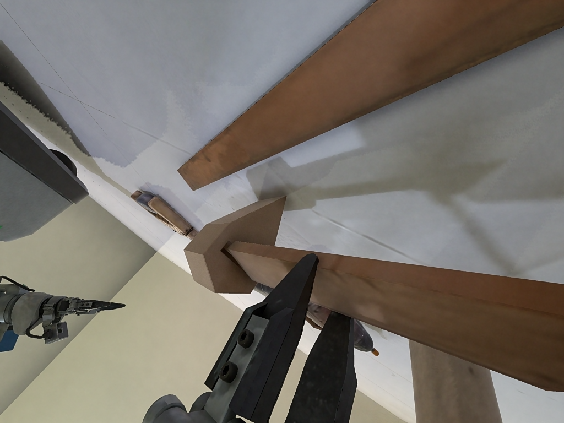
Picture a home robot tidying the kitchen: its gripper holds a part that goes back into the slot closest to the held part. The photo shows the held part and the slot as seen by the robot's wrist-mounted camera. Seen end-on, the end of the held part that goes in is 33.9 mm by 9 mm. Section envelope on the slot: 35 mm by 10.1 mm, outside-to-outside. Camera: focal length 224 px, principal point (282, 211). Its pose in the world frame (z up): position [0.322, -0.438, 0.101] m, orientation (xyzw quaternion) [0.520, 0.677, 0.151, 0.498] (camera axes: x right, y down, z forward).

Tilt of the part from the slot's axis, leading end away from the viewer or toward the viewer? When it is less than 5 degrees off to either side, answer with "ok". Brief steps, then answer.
If it were straight, the part would be seen about 29° from end-on
It's seen about 30° from end-on
Its tail end leans 30 - 29 = 1° away from the viewer, so its leading end points toward the viewer
So: ok
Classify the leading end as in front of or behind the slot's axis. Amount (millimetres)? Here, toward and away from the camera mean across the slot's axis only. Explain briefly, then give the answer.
Leading end at (243, 260), slot at (240, 259)
Gap along the axis ≈ 2.8 mm
Pushed straight in, it lands at (241, 260)
Its miss has a component of 1.8 px away from the viewer
Scale that way ≈ 1.13 px/mm
Offset = 1.8 / 1.13 = 1.6 mm
So: behind, 1.6 mm
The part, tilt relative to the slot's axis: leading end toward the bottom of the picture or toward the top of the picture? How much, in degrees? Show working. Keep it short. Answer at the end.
Leading end at (243, 260)
50 mm back along its center line: (284, 271)
If it were straight, that would be at (282, 269)
The difference has a component of 1.1 px toward the bottom of the picture
At about 1.71 px/mm, that's 1.1 / 1.71 = 0.6 mm
Its tail end leans asin(0.6 / 50) = 1° that way, so its leading end points toward the top of the picture
So: up, 1 degree
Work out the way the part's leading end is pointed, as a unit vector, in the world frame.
[0.65, -0.76, 0.00]
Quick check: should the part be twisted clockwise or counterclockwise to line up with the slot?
counterclockwise
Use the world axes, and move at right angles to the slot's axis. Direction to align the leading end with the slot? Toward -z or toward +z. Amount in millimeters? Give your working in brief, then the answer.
Move toward the bottom of the picture ≈ -0.5 mm, along [0.31, 0.28, 0.91]
Move away from the viewer ≈ -1.6 mm, along [0.67, 0.61, -0.42]
z: -0.5 × 0.91 + -1.6 × -0.42 = 0.2 mm
So: +z, 0.2 mm
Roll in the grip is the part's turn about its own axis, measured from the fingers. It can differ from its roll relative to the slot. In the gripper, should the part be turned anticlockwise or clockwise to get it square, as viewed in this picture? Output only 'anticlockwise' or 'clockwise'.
anticlockwise
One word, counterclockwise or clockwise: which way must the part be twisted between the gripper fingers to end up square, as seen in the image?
counterclockwise
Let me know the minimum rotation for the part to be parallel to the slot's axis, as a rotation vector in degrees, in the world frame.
[0, 0, 1]
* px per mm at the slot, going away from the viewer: 1.1
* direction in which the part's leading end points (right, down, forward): [-0.63, 0.04, 0.78]
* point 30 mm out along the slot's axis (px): (260, 264)
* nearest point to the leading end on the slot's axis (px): (241, 259)
